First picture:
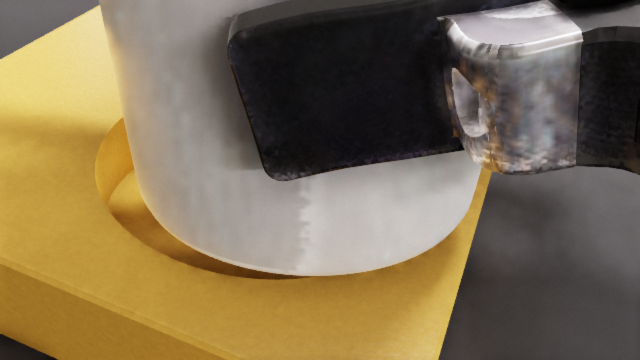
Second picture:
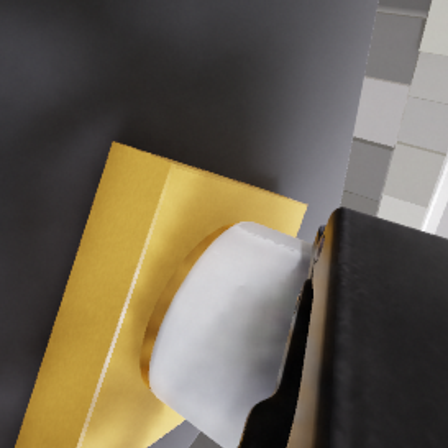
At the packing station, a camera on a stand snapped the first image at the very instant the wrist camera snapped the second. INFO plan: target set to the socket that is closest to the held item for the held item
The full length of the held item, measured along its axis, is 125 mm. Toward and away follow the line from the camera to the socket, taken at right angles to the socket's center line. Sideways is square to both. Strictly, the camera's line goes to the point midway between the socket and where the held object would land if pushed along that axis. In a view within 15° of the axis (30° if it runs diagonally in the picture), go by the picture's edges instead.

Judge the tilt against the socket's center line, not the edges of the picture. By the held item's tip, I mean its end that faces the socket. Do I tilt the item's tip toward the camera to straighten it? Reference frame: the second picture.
No.
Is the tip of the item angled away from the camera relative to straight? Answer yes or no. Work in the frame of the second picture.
no
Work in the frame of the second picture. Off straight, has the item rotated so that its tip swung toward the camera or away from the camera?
Toward the camera
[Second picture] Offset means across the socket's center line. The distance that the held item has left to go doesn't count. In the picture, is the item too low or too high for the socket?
It's too high in the picture.
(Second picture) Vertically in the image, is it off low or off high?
High
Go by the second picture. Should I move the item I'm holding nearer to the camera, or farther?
I should move it farther.
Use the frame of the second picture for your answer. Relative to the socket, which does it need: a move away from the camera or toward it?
away
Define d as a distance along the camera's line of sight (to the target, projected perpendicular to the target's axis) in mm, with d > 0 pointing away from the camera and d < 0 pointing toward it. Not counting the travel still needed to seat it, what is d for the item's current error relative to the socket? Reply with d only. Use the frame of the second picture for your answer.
-14.4
